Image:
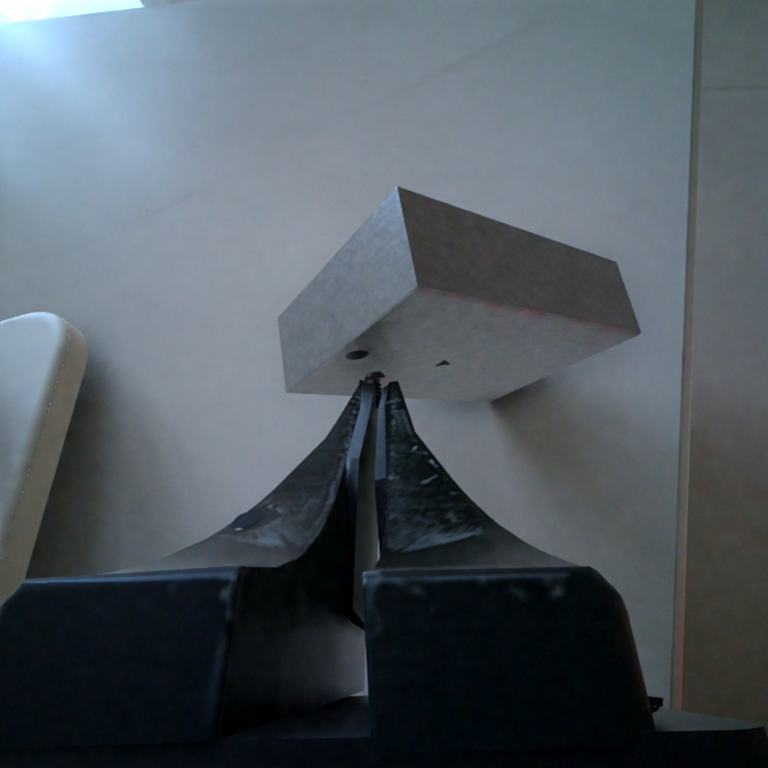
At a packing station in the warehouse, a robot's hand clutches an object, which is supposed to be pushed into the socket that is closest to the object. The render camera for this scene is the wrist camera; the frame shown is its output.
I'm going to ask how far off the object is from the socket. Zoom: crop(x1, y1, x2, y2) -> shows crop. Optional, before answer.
crop(330, 320, 430, 420)
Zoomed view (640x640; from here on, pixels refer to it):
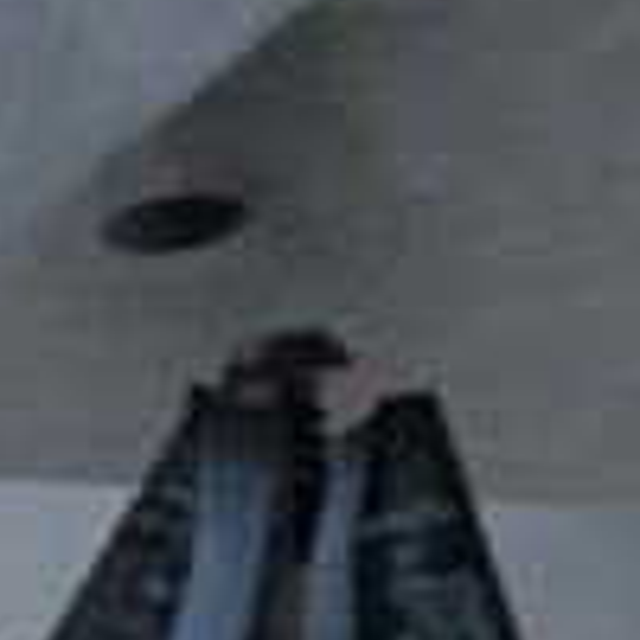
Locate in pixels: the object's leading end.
[279, 337]
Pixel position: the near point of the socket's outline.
[168, 195]
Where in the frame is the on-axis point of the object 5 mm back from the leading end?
[299, 441]
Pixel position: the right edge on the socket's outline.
[250, 212]
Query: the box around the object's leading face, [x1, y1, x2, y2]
[214, 322, 345, 351]
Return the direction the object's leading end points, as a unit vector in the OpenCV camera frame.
[-0.18, -0.98, 0.10]
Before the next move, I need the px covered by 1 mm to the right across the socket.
22.3
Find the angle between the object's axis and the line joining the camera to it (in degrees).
83
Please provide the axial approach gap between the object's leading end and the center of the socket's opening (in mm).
3.4
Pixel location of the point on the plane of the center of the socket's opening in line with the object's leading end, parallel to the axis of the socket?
[268, 270]
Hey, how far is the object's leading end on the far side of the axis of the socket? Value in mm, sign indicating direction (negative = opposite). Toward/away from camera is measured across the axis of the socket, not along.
7.7
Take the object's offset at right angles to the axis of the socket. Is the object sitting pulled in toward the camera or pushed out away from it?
Pushed out away from the camera, 7.7 mm.
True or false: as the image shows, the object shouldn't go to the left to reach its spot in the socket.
False
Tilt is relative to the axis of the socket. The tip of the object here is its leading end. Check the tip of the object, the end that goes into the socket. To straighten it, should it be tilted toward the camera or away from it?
Away from it
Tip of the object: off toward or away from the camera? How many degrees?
Toward, 12°
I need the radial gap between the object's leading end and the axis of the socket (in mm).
8.7
